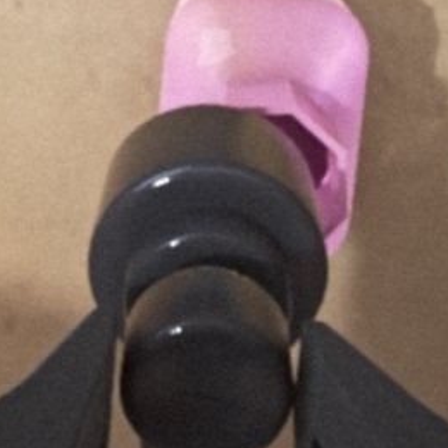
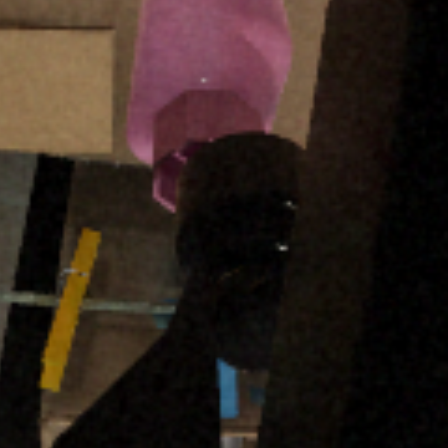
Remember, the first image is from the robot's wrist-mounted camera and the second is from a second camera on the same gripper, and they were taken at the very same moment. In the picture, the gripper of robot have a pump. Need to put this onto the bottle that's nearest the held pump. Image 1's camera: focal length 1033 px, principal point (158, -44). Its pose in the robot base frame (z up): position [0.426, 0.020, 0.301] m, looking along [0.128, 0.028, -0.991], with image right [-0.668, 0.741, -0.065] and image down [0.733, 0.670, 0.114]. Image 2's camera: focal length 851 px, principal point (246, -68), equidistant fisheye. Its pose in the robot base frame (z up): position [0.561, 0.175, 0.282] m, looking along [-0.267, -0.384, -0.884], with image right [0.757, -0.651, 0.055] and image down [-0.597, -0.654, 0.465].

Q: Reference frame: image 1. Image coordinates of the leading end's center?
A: (207, 203)

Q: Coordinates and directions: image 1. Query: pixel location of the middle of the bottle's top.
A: (264, 186)

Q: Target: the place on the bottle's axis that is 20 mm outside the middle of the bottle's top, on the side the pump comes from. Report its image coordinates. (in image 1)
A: (269, 231)

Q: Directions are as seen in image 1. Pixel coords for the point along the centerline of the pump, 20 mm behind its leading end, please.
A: (207, 268)

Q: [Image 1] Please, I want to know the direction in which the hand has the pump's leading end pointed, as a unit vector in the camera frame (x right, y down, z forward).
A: [0.05, -0.24, 0.97]

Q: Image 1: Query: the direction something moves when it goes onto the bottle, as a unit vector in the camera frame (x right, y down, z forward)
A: [0.07, -0.11, 0.99]

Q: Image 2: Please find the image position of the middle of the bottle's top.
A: (209, 182)

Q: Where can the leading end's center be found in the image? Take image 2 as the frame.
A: (249, 191)

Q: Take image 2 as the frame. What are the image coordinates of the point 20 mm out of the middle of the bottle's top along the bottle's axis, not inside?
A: (211, 243)

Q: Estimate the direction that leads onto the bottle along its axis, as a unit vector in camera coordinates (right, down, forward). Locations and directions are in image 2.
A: [-0.05, -0.46, 0.88]

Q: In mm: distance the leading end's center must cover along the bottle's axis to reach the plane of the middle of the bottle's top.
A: 4 mm

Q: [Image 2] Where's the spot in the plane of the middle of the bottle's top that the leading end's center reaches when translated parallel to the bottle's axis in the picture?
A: (248, 179)

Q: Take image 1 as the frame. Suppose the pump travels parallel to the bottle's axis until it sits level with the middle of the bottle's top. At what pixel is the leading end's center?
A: (208, 194)

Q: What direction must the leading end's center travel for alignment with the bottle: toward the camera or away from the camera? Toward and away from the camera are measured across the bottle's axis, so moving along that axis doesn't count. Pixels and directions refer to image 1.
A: toward

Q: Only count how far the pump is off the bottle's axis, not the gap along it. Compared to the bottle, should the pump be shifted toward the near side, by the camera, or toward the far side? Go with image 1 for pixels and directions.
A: Toward the near side, 1 mm.

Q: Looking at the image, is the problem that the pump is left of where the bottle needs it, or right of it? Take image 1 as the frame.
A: It's left of it.

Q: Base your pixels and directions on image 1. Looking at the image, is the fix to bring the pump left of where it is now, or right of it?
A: The fix is to bring it right.

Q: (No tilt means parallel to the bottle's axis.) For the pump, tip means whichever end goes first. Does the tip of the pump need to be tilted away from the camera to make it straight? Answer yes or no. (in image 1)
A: yes
